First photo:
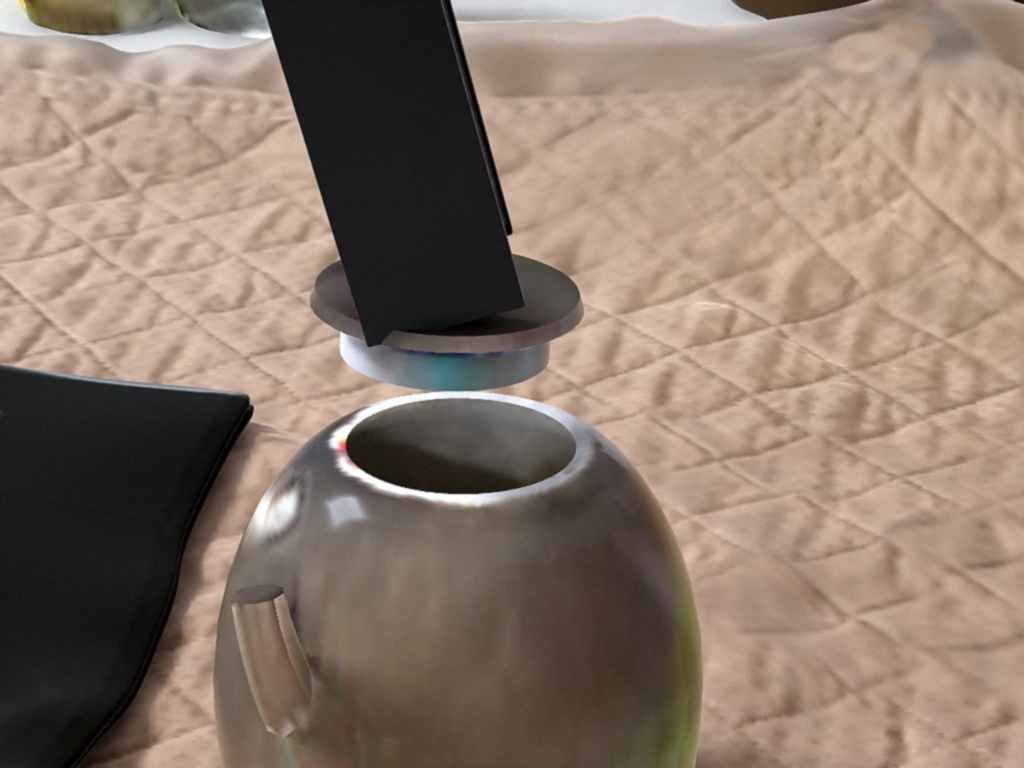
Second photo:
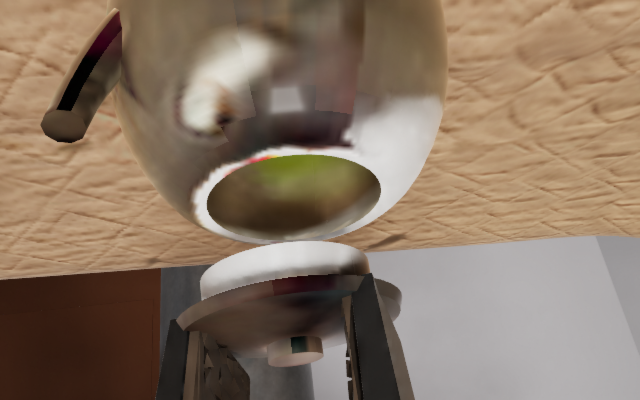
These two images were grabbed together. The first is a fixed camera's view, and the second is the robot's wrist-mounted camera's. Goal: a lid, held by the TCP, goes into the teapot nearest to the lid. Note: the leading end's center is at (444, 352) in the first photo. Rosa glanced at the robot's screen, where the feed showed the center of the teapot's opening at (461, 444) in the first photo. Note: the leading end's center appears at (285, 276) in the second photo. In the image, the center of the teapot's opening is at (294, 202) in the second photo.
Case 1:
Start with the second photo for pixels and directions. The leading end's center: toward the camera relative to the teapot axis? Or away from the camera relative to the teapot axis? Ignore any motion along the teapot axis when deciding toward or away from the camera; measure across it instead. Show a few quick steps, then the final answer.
The second photo: leading end at (285, 276), teapot at (294, 202)
The first photo: leading end at (444, 352), teapot at (461, 444)
Let g be the gap along the axis, d the offset away from the second photo's camera, and s the offset to the right in the second photo
s ≈ -3.6 mm
In the second photo it looks 15.2 mm out along the axis: 0.88 g + 0.48 d + 0.01 s = 15.2
In the first photo it looks -2.9 mm across the axis (right is positive): 0.97 d + 0.23 s = -2.9
Solving: g = 18.5 mm, d = -2.1 mm
Final answer: toward

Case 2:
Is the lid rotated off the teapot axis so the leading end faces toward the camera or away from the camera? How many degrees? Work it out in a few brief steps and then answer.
Leading end at (285, 276)
10 mm back along its center line: (291, 322)
If it were straight, that would be at (289, 322)
The difference has a component of 0.4 px away from the camera
At about 1.51 px/mm, that's 0.4 / 1.51 = 0.3 mm
Its back end leans asin(0.3 / 10) = 2° that way, so its leading end points toward the camera
Final answer: toward, 2°

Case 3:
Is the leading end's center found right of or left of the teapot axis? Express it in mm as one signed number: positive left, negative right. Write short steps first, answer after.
Leading end at (285, 276), teapot at (294, 202)
Gap along the axis ≈ 18.4 mm
Pushed straight in, it lands at (278, 199)
Its miss has a component of 16.0 px left
Scale that way ≈ 4.44 px/mm
Offset = 16.0 / 4.44 = 3.6 mm
Final answer: 3.6

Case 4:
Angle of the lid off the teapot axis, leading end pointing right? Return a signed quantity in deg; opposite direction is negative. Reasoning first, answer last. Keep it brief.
Leading end at (285, 276)
10 mm back along its center line: (291, 322)
If it were straight, that would be at (289, 322)
The difference has a component of 1.7 px right
At about 4.97 px/mm, that's 1.7 / 4.97 = 0.3 mm
Its back end leans asin(0.3 / 10) = 2° that way, so its leading end points left
Final answer: -2
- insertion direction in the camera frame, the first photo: [-0.02, 0.92, 0.40]
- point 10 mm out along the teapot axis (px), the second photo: (299, 242)
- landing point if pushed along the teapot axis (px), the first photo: (444, 451)

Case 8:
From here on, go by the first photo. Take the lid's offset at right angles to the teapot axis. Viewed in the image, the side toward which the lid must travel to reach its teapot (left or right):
Right

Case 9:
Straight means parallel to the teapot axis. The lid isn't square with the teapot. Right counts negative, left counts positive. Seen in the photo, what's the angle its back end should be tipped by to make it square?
2°

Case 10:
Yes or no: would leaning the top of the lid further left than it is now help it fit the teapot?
yes
